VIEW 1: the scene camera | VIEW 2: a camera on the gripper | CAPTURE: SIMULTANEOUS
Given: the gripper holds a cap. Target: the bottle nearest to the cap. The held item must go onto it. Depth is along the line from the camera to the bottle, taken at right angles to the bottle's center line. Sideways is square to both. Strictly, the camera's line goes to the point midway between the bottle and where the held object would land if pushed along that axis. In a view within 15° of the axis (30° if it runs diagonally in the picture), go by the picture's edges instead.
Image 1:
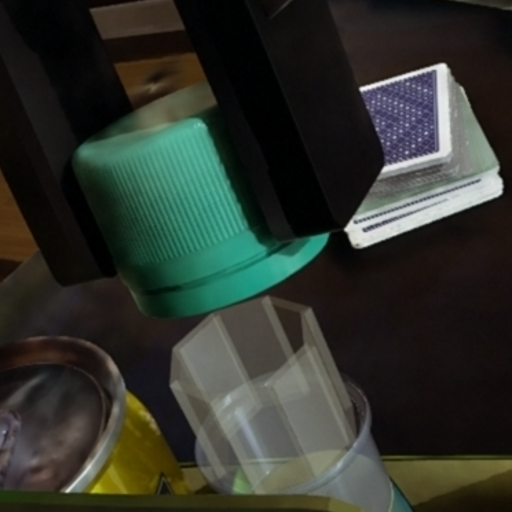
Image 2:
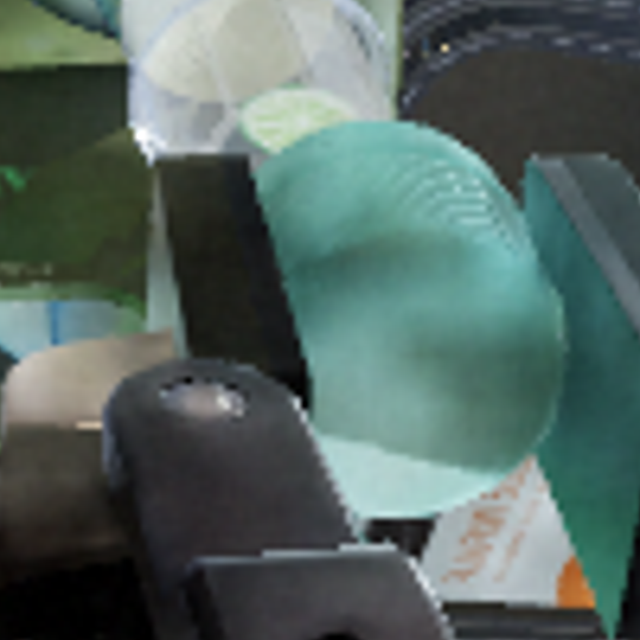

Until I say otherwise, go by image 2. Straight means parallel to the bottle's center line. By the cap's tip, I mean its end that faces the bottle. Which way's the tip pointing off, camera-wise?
Away from the camera.
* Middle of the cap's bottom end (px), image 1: (232, 267)
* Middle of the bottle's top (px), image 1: (240, 346)
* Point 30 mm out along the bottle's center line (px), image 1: (148, 152)
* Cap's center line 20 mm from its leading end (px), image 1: (167, 119)
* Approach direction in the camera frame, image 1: [0.42, 0.78, 0.46]
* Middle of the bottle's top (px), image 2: (295, 187)
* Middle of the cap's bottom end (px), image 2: (365, 258)
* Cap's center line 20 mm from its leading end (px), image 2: (407, 376)
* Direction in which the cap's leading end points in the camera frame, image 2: [-0.02, -0.40, 0.91]
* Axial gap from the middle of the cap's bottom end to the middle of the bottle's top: 12 mm
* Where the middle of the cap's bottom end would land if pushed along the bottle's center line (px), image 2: (333, 176)
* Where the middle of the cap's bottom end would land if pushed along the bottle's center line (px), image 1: (265, 339)
